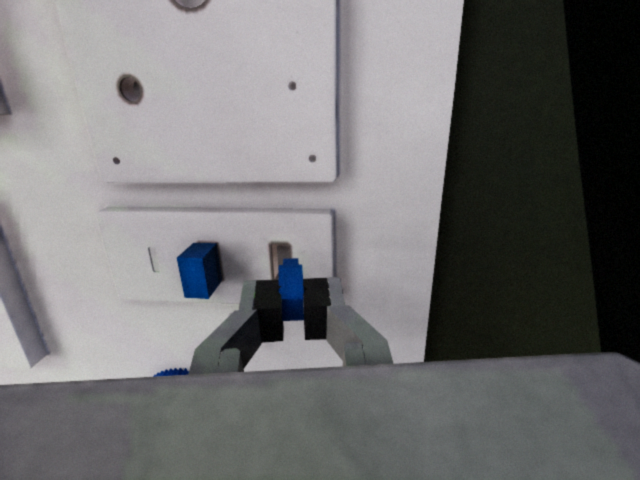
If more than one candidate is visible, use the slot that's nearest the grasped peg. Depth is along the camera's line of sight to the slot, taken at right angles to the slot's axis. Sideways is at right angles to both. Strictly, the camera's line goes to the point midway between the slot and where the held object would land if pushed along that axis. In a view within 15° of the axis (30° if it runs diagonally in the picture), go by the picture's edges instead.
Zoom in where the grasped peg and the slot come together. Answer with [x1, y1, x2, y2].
[230, 180, 360, 310]
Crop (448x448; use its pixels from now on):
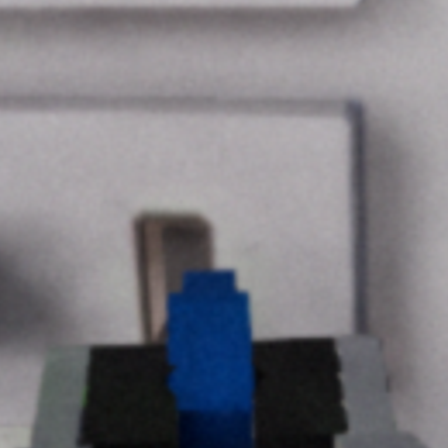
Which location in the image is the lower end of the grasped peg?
(213, 334)
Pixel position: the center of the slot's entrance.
(175, 287)
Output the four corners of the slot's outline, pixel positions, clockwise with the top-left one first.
(140, 221), (201, 222), (209, 351), (151, 349)
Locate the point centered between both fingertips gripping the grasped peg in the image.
(216, 374)
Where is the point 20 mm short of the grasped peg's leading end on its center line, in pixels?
(213, 421)
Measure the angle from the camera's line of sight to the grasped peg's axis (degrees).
28°
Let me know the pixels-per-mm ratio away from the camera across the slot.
6.2
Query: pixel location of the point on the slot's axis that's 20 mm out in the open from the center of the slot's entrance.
(144, 357)
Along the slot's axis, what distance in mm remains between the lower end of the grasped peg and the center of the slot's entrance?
22 mm
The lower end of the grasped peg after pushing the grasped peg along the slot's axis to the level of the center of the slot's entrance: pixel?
(240, 260)
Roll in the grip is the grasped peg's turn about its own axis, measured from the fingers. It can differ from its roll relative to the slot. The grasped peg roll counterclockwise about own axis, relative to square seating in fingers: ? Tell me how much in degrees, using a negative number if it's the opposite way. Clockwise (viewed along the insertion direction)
+1
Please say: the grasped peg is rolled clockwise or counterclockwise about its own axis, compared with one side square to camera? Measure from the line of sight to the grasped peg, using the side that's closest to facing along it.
Counterclockwise
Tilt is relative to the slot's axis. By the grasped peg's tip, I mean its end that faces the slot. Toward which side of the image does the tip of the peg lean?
Left
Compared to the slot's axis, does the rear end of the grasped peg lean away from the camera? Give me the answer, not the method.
No
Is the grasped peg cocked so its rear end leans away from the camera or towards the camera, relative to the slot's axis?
Towards
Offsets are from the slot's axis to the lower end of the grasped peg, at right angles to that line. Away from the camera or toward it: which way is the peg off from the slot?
toward
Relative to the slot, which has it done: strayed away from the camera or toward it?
toward
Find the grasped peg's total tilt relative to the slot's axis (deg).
10°
